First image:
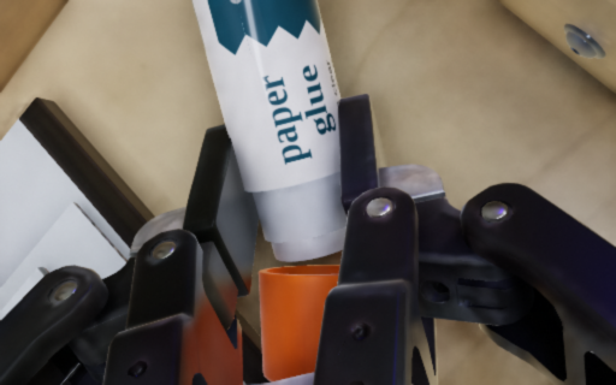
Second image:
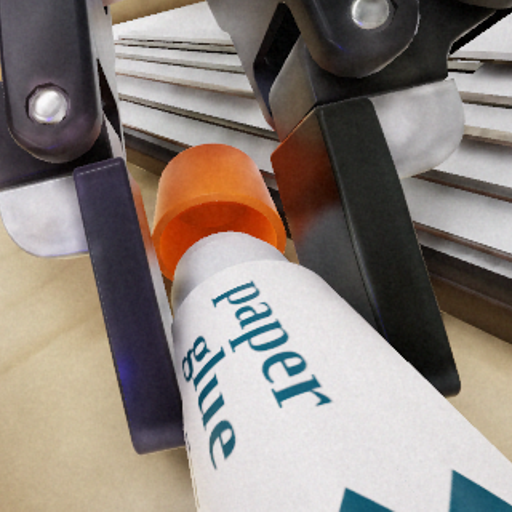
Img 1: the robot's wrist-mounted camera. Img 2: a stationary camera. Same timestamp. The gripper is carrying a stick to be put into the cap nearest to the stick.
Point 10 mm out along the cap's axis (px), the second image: [221, 284]
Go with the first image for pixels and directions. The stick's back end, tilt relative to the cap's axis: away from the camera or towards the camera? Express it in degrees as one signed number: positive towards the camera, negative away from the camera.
12
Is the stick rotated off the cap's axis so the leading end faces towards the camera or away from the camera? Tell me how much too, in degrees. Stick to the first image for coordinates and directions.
Away, 12 degrees
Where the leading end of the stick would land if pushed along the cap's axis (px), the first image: [318, 268]
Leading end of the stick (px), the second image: [224, 279]
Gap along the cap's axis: 5.3 mm
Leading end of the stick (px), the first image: [317, 245]
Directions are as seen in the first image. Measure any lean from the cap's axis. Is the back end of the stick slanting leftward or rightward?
It slants leftward.
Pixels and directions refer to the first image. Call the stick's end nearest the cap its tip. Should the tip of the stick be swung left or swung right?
It should be swung left.
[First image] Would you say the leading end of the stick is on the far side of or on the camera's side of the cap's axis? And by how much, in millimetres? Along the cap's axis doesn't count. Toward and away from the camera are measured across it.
Far side, 3.6 mm
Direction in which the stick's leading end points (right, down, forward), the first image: [0.24, 0.95, 0.17]
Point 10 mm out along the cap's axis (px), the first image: [318, 225]
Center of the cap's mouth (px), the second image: [216, 248]
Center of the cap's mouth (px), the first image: [318, 269]
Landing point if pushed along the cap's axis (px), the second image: [222, 260]
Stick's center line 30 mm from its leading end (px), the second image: [290, 405]
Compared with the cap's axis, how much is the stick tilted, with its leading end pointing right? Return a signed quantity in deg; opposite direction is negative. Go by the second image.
-11
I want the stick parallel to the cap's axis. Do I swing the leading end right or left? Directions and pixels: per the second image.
Right
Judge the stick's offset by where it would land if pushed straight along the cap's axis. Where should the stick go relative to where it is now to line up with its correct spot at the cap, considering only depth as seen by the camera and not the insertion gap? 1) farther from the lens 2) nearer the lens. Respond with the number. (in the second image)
2
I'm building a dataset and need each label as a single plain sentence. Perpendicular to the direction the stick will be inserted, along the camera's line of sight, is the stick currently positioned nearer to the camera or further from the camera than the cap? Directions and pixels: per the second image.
It is positioned further from the camera.
